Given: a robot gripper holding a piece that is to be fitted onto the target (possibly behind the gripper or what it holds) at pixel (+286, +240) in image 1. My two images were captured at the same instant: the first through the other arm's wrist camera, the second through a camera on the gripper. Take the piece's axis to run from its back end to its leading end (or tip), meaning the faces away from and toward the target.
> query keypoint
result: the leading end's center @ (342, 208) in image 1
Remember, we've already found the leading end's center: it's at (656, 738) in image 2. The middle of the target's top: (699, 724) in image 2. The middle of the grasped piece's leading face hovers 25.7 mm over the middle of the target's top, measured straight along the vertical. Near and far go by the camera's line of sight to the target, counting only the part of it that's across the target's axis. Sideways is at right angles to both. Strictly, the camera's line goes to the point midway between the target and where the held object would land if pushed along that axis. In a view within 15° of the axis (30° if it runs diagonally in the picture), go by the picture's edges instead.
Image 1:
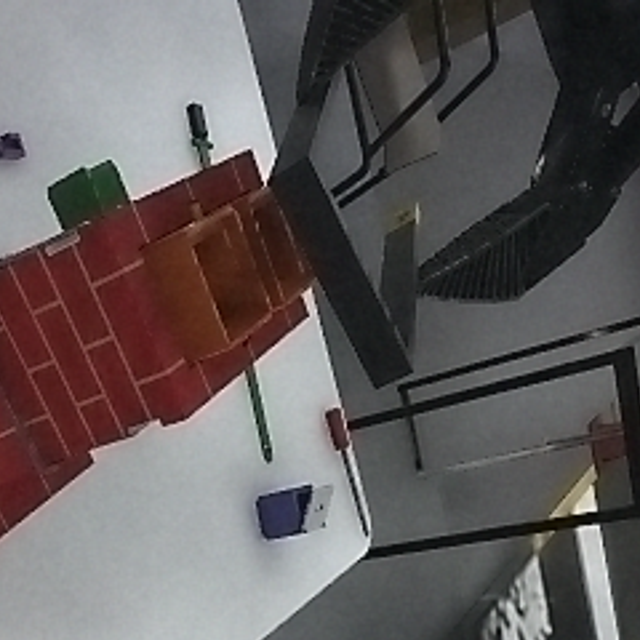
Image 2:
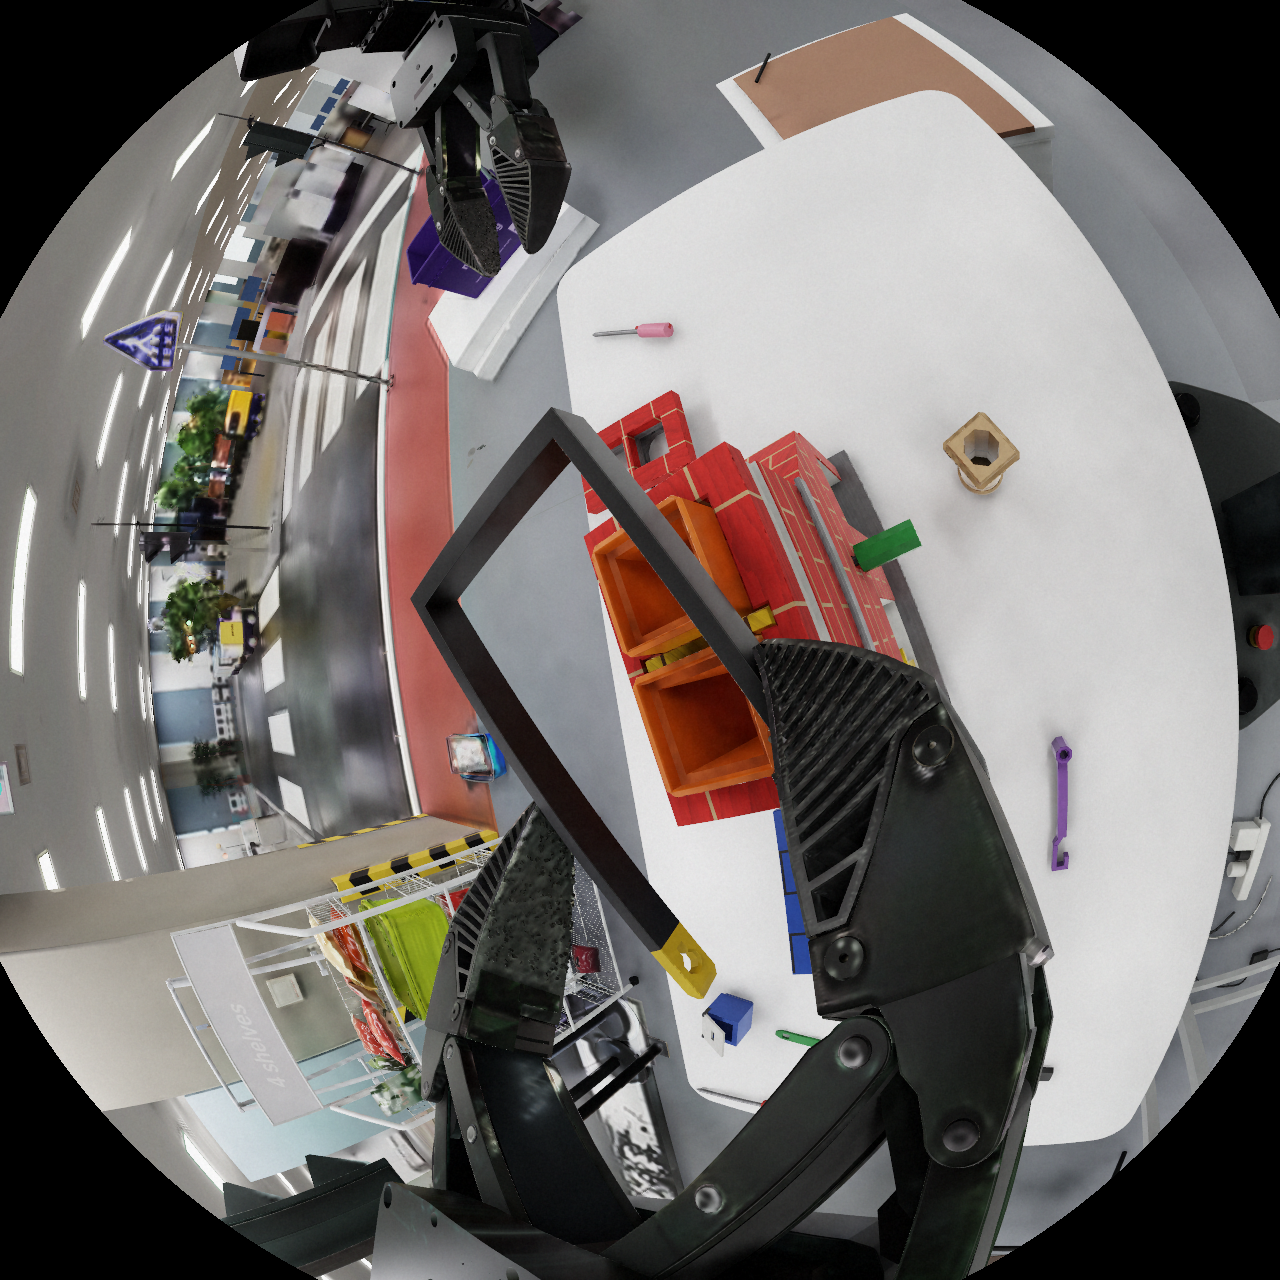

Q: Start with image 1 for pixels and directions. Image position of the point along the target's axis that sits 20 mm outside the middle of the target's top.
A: (331, 220)
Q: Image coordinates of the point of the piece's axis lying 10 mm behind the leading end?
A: (366, 193)
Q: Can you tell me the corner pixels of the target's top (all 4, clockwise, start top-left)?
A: (244, 196), (288, 172), (323, 278), (284, 309)
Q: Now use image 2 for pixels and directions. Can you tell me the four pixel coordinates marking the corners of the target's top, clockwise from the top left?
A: (628, 680), (734, 634), (782, 774), (667, 801)
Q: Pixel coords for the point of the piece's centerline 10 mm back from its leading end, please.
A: (638, 752)
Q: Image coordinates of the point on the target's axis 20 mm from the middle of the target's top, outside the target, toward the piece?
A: (661, 738)
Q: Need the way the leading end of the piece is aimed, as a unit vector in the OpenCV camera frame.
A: [0.46, -0.19, 0.87]
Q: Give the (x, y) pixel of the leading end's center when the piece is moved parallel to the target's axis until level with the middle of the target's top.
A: (705, 720)
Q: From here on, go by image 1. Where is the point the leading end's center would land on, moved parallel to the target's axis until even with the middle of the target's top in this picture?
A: (283, 233)
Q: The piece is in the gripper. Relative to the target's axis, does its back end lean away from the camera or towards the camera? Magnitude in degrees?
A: 11° away
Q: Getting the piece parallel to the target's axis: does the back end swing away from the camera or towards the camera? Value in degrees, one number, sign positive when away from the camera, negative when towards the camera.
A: -11
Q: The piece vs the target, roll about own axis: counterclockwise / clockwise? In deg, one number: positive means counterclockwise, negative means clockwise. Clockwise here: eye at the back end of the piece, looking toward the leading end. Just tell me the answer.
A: +13
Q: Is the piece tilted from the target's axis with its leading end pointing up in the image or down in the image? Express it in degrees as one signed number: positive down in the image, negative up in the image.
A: +7
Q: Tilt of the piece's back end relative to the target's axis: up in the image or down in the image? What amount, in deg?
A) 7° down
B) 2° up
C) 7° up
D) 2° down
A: C
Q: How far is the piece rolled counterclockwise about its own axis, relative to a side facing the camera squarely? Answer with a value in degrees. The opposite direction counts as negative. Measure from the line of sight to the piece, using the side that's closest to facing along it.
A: +15
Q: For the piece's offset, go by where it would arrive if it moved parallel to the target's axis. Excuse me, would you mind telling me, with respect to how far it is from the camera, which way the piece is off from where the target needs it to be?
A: Too near the camera
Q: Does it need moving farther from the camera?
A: Yes.
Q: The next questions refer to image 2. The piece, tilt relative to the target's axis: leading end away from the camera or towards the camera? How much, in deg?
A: 6° away
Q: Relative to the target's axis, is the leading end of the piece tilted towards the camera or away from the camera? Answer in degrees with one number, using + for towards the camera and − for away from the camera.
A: -6
